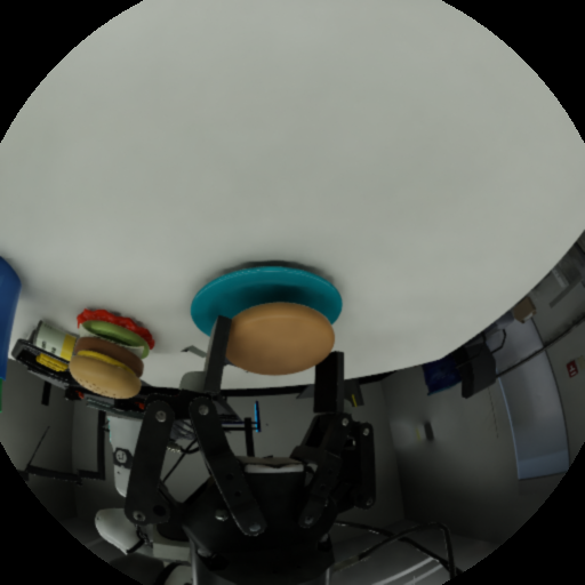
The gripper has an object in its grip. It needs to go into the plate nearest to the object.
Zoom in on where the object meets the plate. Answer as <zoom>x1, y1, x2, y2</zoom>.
<zoom>130, 180, 390, 440</zoom>
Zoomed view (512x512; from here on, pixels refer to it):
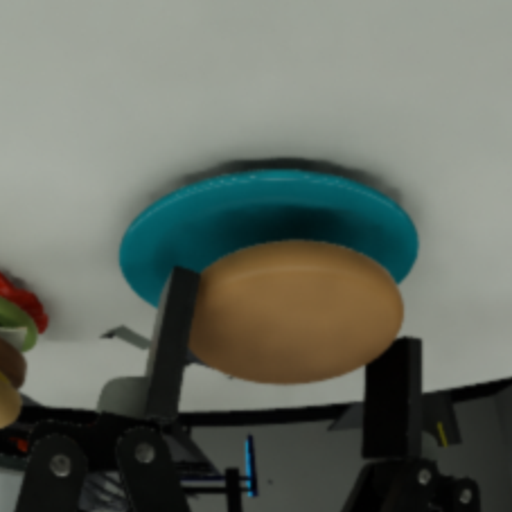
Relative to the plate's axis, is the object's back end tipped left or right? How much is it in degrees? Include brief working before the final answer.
Leading end at (291, 311)
10 mm back along its center line: (293, 339)
If it were straight, that would be at (294, 342)
The difference has a component of 0.9 px left
At about 3.44 px/mm, that's 0.9 / 3.44 = 0.3 mm
Its back end leans asin(0.3 / 10) = 2° that way, so its leading end points right
Answer: left, 2°
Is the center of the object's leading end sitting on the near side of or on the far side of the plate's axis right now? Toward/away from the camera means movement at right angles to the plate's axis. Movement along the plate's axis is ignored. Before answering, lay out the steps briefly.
Leading end at (291, 311), plate at (269, 275)
Gap along the axis ≈ 16.9 mm
Pushed straight in, it lands at (286, 262)
Its miss has a component of 10.8 px to the near side
Scale that way ≈ 1.49 px/mm
Offset = 10.8 / 1.49 = 7.2 mm
Answer: near side
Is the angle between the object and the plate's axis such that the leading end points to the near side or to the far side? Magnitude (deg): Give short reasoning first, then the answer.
If it were straight, the object would be seen about 66° from end-on
It's seen about 55° from end-on
Its back end leans 66 - 55 = 11° to the near side, so its leading end points to the far side
Answer: far side, 11°
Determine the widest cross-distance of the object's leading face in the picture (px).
211 px
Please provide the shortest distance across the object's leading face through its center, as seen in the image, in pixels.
125 px
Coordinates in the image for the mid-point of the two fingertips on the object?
(297, 306)
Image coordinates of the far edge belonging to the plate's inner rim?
(275, 326)
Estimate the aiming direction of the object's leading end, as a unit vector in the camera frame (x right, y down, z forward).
[-0.10, -0.68, 0.72]
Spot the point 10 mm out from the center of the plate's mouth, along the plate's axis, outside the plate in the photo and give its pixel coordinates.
(271, 302)
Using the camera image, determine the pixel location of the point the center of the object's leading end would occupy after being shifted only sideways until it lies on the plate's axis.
(272, 321)
